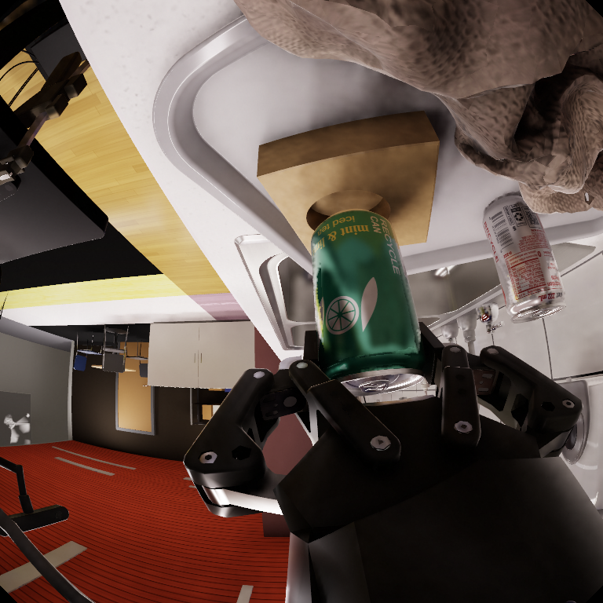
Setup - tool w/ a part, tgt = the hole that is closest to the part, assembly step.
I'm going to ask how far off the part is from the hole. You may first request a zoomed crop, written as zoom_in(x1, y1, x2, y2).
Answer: zoom_in(180, 160, 510, 490)
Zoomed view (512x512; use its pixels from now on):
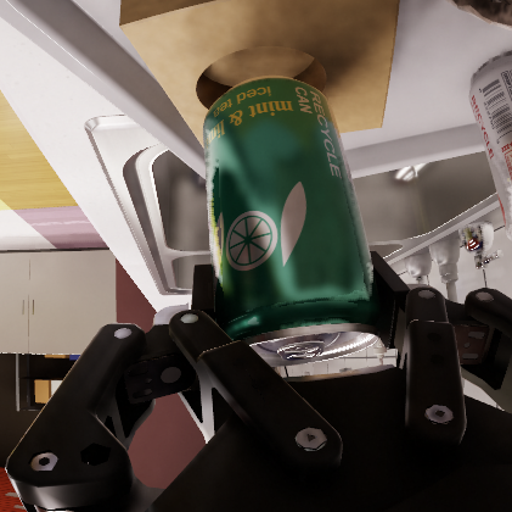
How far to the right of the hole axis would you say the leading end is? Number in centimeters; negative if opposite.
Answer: 0.04
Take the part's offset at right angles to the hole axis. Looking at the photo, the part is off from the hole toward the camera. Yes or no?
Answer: No
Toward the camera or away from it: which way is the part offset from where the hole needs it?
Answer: Away
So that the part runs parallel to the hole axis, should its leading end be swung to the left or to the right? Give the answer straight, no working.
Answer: right
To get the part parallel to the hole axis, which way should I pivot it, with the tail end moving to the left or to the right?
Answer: left
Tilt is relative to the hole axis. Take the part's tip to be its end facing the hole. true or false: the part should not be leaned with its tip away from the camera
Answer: true
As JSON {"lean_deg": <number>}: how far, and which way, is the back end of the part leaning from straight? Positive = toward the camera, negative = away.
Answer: {"lean_deg": 11}
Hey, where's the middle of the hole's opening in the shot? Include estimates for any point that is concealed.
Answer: (261, 87)
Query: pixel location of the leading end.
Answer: (266, 112)
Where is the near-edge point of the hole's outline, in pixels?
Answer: (255, 47)
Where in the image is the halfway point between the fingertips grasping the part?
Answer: (284, 276)
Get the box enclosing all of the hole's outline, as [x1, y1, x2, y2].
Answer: [196, 46, 326, 120]
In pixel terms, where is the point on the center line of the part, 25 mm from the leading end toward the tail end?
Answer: (274, 157)
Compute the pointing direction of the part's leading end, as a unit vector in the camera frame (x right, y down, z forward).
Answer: [-0.03, -0.88, 0.48]
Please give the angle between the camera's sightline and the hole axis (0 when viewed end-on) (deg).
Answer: 56°
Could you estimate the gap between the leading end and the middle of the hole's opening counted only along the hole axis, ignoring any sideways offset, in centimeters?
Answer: 1.15 cm
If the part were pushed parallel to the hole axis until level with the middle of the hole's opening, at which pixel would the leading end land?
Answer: (263, 90)
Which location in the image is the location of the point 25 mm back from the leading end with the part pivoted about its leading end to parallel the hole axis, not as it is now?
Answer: (272, 163)
